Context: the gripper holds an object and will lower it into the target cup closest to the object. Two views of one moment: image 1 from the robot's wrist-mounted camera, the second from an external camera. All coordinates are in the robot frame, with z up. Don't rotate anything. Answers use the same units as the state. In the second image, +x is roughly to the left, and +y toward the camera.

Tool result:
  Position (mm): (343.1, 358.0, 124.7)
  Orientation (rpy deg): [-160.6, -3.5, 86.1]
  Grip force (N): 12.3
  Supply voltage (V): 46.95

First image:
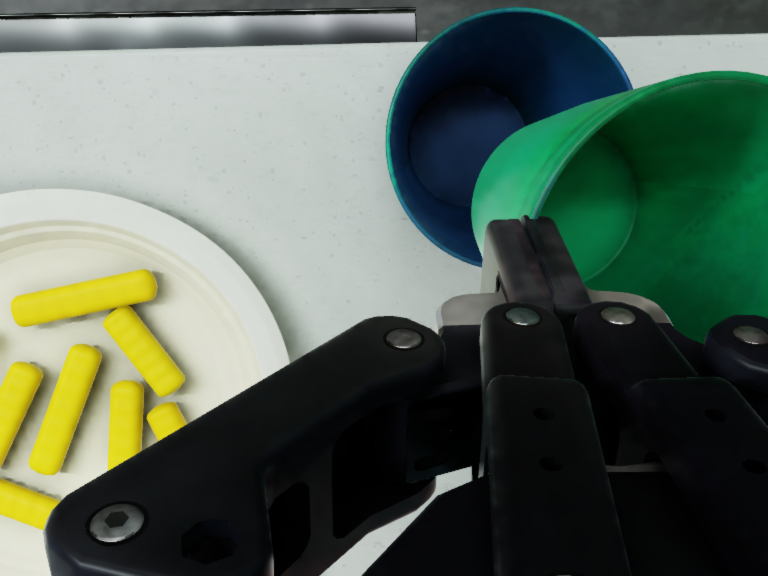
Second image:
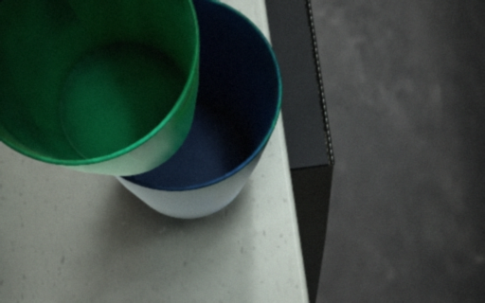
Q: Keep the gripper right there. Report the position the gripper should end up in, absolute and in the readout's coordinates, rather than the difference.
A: (343.1, 358.0, 124.7)
